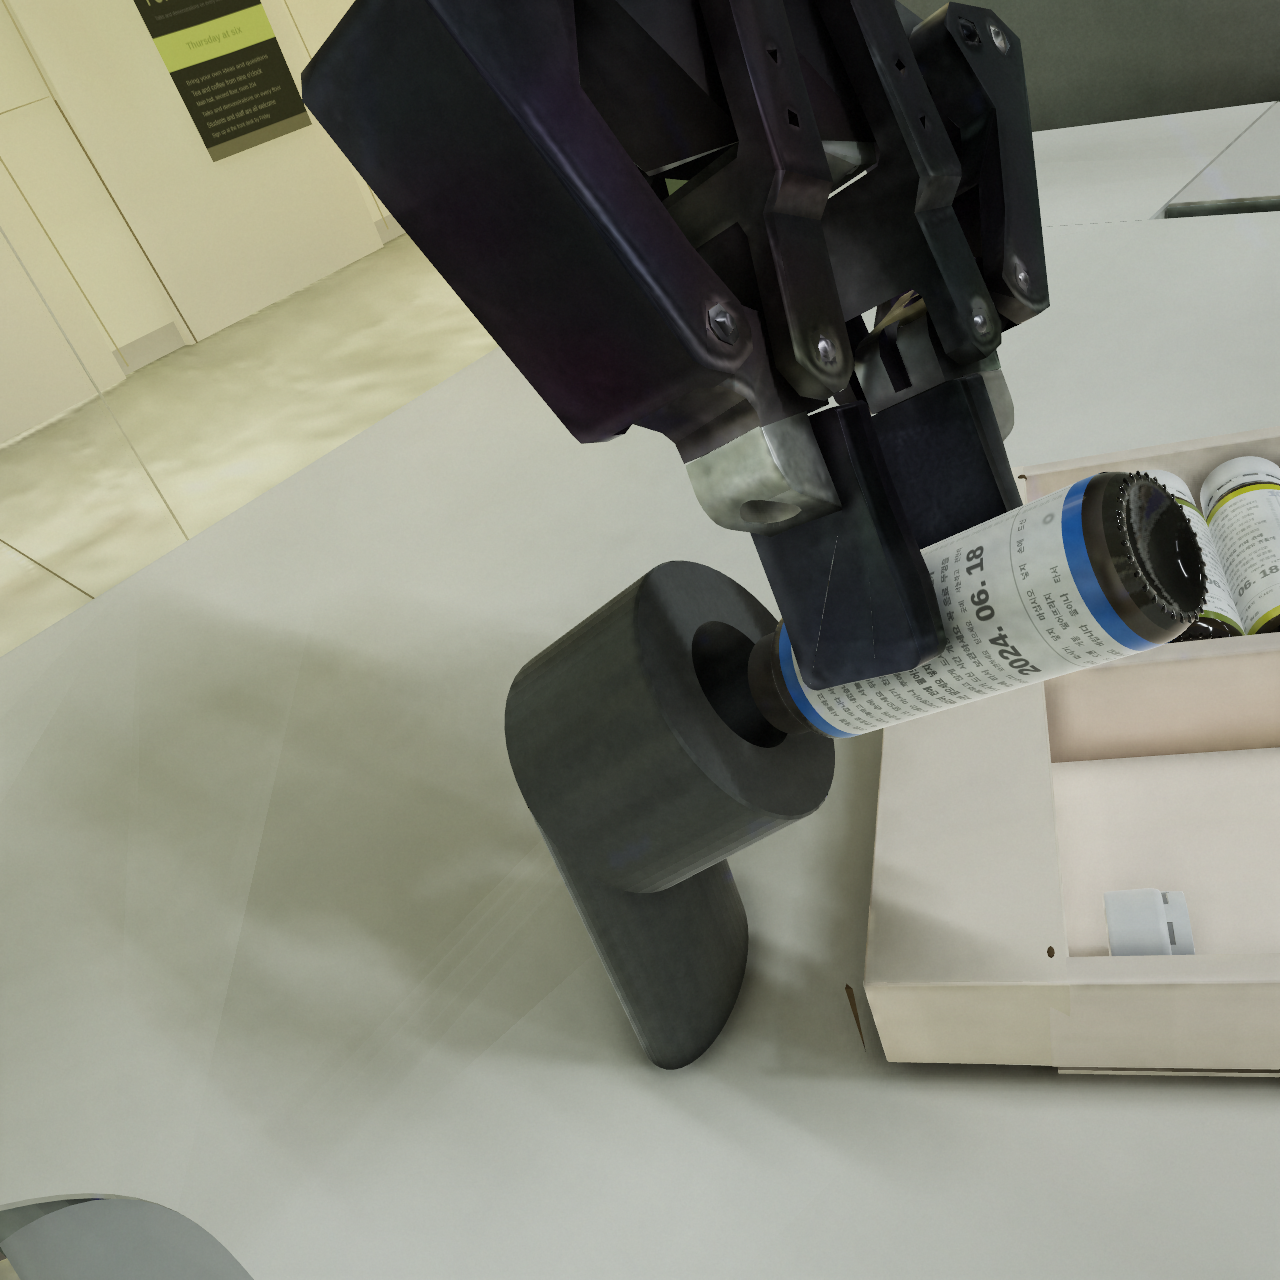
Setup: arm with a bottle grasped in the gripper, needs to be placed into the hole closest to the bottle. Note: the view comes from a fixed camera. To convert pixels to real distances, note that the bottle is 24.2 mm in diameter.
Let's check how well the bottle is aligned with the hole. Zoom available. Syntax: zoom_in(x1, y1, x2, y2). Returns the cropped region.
zoom_in(530, 250, 1280, 1000)
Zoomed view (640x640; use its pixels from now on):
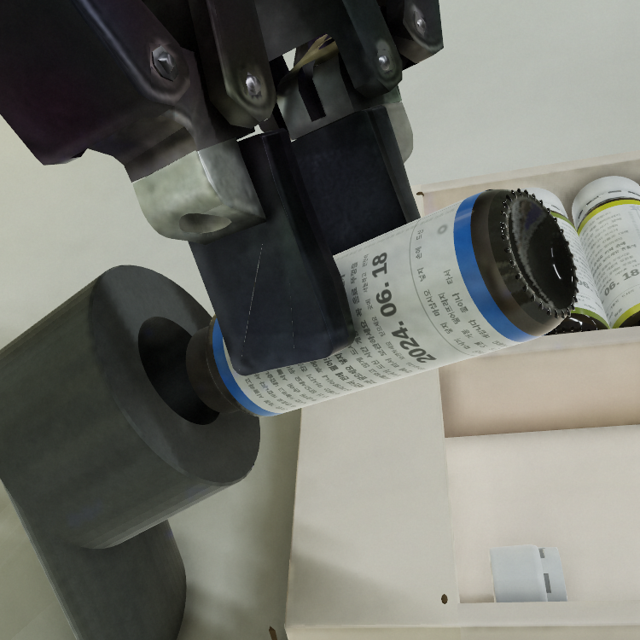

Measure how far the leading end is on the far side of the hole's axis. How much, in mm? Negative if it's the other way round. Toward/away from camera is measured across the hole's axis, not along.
0.2

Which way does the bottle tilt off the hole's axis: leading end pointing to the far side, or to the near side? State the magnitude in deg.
15° to the far side

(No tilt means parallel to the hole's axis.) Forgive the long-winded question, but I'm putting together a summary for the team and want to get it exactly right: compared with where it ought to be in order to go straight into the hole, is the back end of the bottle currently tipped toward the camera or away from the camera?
Toward

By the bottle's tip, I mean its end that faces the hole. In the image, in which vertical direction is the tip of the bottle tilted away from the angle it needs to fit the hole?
Up

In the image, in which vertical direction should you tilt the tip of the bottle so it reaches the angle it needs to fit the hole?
Down
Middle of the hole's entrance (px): (181, 369)
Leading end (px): (219, 369)
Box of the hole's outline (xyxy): [138, 316, 221, 424]
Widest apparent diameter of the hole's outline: 122 px
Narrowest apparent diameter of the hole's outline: 62 px
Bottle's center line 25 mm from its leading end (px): (312, 335)
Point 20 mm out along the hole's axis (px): (255, 323)
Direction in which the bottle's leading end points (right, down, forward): [-0.60, 0.28, 0.75]
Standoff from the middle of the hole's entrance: 7.5 mm
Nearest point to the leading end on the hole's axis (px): (207, 352)
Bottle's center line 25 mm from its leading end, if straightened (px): (317, 309)
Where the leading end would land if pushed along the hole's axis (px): (191, 386)
